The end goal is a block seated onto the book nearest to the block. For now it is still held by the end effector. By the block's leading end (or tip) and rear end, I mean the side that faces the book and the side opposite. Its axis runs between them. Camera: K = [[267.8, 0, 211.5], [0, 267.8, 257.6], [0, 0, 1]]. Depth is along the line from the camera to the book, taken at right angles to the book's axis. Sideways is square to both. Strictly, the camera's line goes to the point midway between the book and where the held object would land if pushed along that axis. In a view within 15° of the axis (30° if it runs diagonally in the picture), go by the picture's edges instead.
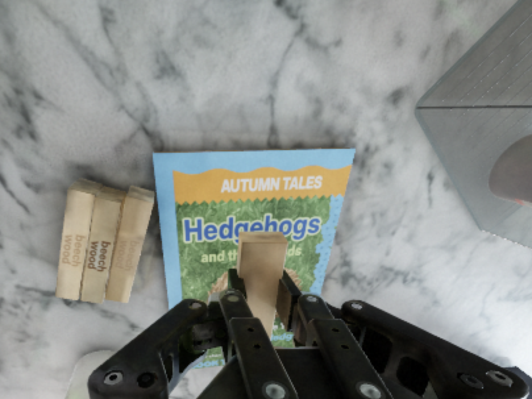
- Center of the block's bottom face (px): (253, 284)
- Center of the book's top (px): (249, 280)
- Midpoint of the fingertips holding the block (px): (255, 282)
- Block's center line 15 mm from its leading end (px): (257, 298)
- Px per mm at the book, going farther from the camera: 1.0
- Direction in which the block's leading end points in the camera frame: [-0.01, -0.48, 0.88]
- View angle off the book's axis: 38 degrees
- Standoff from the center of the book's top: 0.0346 m
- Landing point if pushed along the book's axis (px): (240, 258)
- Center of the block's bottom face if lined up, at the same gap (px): (262, 308)
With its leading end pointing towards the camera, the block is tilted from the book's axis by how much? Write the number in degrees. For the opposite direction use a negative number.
-4
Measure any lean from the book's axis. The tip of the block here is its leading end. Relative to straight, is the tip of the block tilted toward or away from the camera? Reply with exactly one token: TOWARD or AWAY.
AWAY
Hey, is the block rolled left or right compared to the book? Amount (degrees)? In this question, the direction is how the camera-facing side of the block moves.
Right, 2 degrees
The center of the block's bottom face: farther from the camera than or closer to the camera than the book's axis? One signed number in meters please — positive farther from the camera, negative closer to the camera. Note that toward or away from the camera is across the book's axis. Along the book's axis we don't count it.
-0.0221
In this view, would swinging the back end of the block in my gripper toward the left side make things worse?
Yes
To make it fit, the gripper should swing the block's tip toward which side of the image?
Left
